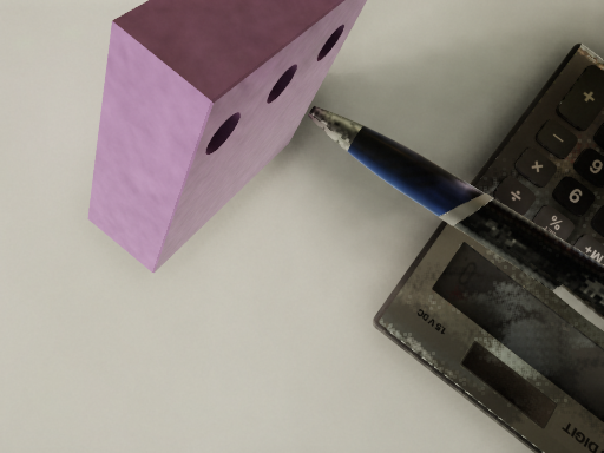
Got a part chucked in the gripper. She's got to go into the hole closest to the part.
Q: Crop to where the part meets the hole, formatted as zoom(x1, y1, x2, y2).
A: zoom(180, 40, 390, 250)
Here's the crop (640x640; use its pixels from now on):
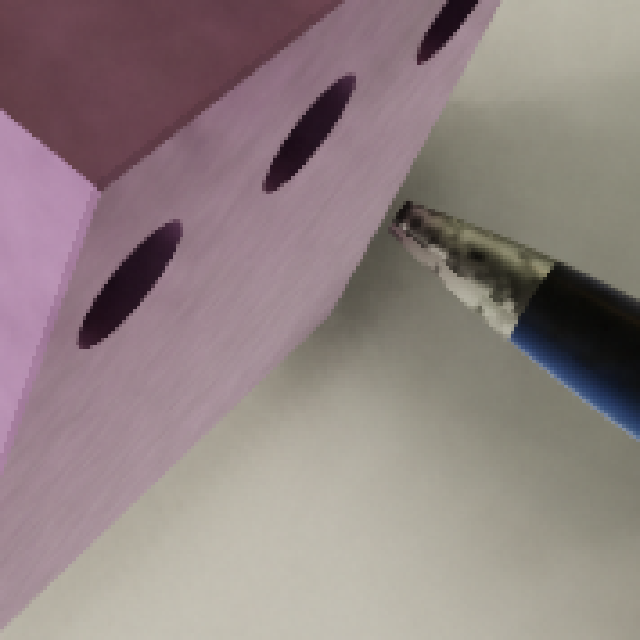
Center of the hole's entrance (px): [309, 133]
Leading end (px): [398, 216]
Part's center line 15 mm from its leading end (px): [539, 304]
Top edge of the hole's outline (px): [354, 74]
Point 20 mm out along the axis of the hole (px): [480, 269]
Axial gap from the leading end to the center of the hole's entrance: 11 mm
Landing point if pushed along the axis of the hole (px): [301, 138]

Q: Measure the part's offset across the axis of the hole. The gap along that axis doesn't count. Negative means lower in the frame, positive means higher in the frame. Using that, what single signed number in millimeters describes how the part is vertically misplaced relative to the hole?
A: -1 mm

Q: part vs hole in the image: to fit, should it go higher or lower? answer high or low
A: high

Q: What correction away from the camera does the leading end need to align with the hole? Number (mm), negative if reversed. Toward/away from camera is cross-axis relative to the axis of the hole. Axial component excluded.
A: 2

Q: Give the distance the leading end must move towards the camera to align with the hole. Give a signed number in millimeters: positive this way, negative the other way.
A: -2

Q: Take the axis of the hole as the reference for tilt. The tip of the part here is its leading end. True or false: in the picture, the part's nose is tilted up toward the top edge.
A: False
